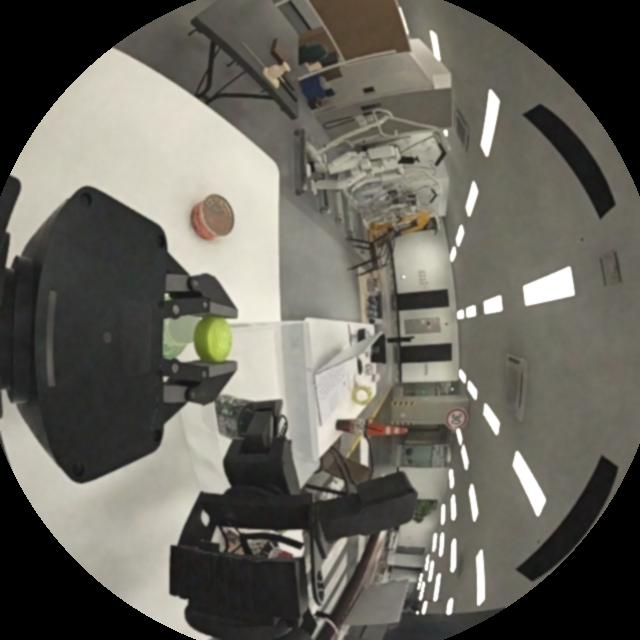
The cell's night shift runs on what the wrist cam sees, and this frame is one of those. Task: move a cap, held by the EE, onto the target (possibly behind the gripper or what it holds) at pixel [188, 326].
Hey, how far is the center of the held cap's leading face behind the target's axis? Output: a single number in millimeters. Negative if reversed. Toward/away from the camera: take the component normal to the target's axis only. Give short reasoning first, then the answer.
Leading end at (207,339), target at (188,326)
Gap along the axis ≈ 26.7 mm
Pushed straight on, it lands at (186,339)
Its miss has a component of 2.8 px toward the viewer
Scale that way ≈ 1.05 px/mm
Offset = 2.8 / 1.05 = 2.7 mm
=> -2.7

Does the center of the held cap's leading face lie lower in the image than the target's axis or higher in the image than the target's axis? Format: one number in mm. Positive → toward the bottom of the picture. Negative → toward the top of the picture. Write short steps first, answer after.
Leading end at (207,339), target at (188,326)
Gap along the axis ≈ 26.7 mm
Pushed straight on, it lands at (186,339)
Its miss has a component of 13.5 px toward the bottom of the picture
Scale that way ≈ 1.33 px/mm
Offset = 13.5 / 1.33 = 10.2 mm
=> 10.2

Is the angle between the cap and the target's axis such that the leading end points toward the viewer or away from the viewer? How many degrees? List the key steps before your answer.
Leading end at (207,339)
10 mm back along its center line: (219,339)
If it were straight, that would be at (217,338)
The difference has a component of 2.6 px away from the viewer
At about 1.14 px/mm, that's 2.6 / 1.14 = 2.3 mm
Its back end leans asin(2.3 / 10) = 13° that way, so its leading end points toward the viewer
=> 13° toward
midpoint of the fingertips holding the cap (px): (221,339)
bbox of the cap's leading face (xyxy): [193, 316, 220, 362]
